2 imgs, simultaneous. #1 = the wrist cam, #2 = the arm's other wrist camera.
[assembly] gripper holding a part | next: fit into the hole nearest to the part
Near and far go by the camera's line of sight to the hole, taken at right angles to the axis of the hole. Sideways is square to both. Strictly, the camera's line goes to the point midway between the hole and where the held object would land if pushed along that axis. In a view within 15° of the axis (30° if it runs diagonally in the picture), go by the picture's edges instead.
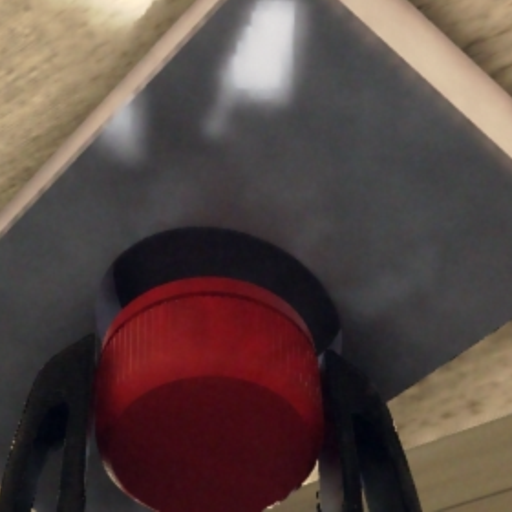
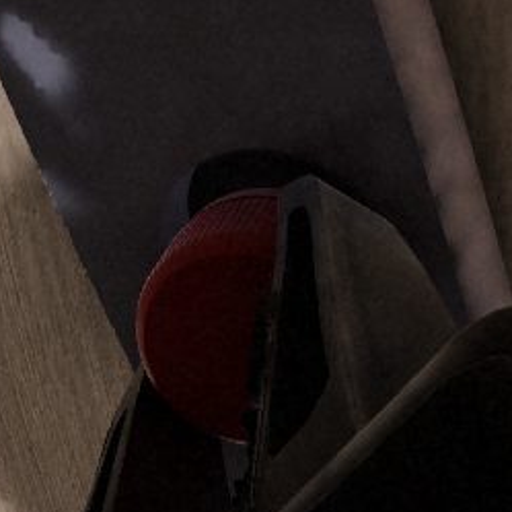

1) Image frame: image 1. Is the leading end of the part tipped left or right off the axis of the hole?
Left
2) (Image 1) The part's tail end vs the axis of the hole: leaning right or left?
Right
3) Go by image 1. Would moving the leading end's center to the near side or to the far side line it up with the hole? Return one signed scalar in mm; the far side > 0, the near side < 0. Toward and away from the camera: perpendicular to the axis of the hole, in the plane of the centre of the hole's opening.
-2
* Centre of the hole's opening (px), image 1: (215,331)
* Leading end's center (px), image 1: (207,363)
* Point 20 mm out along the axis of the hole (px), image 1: (188,428)
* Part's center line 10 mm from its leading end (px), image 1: (209,413)
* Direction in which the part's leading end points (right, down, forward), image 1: [0.01, -0.52, 0.85]
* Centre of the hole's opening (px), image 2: (277,266)
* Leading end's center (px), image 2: (275,294)
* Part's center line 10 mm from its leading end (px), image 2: (257,326)
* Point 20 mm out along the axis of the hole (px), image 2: (224,350)
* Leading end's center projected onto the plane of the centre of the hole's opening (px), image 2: (287,274)
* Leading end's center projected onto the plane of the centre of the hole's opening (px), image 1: (214,340)
